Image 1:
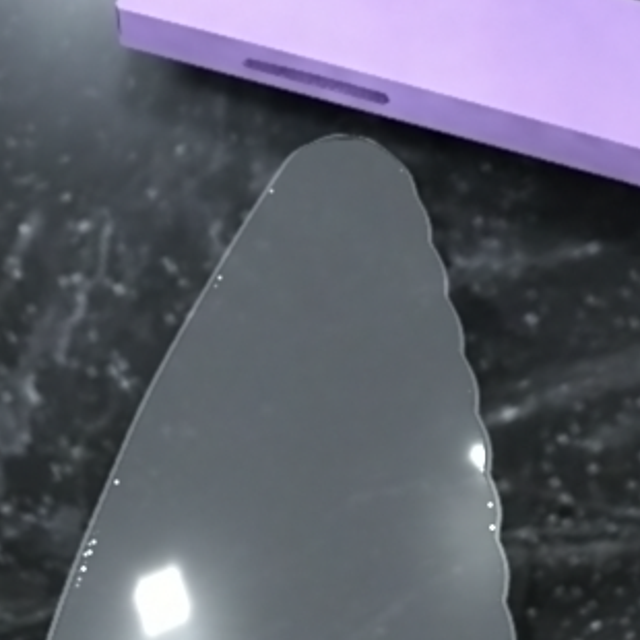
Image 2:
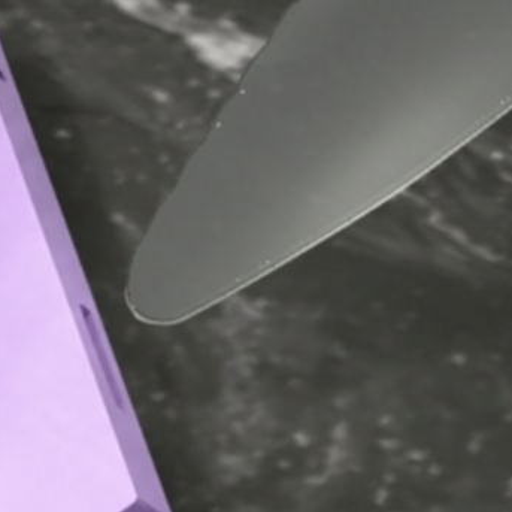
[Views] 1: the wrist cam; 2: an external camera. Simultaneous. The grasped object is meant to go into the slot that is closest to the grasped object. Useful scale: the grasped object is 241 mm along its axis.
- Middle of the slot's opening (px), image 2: (102, 358)
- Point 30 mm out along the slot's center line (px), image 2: (251, 248)

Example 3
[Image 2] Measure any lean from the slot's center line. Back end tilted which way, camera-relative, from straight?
Away from the camera.
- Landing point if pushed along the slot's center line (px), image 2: (100, 330)
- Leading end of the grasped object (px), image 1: (353, 134)

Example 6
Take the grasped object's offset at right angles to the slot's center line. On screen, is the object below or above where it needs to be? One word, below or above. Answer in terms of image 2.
above

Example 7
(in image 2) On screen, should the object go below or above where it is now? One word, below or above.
below
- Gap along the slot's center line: 6 mm
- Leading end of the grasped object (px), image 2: (129, 308)

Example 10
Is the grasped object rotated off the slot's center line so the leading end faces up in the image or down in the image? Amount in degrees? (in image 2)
Down, 6°
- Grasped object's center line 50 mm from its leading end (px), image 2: (361, 98)
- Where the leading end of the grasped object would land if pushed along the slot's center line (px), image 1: (362, 103)

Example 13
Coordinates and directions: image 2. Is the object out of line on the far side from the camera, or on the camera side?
On the far side from the camera, 7 mm.

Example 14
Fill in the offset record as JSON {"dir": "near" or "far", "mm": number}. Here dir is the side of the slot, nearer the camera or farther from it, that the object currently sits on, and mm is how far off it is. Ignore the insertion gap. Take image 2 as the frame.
{"dir": "far", "mm": 7}
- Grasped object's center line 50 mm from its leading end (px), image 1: (313, 446)
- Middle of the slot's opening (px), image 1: (315, 80)
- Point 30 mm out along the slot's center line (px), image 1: (262, 245)
